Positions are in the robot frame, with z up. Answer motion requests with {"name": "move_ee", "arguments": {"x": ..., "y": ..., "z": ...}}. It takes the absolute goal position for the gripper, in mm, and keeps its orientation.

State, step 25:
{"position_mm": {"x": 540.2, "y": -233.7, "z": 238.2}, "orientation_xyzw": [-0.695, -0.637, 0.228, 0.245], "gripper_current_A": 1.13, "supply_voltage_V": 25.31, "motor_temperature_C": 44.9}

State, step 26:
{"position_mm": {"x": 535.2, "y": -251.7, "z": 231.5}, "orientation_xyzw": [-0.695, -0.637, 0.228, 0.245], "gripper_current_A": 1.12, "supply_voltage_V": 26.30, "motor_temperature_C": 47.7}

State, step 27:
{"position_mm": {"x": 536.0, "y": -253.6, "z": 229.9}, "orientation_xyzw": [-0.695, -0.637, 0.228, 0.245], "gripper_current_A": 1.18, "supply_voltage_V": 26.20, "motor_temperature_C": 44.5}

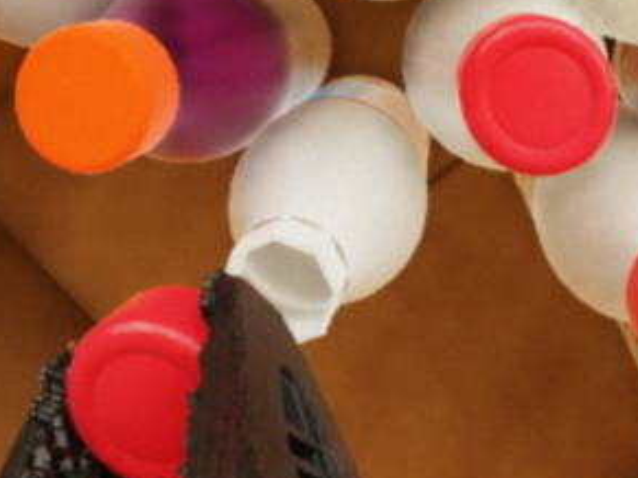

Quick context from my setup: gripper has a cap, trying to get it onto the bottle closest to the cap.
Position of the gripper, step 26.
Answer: {"x": 535.2, "y": -251.7, "z": 231.5}

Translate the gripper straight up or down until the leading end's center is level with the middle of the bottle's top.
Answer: {"name": "move_ee", "arguments": {"x": 536.0, "y": -253.6, "z": 199.8}}
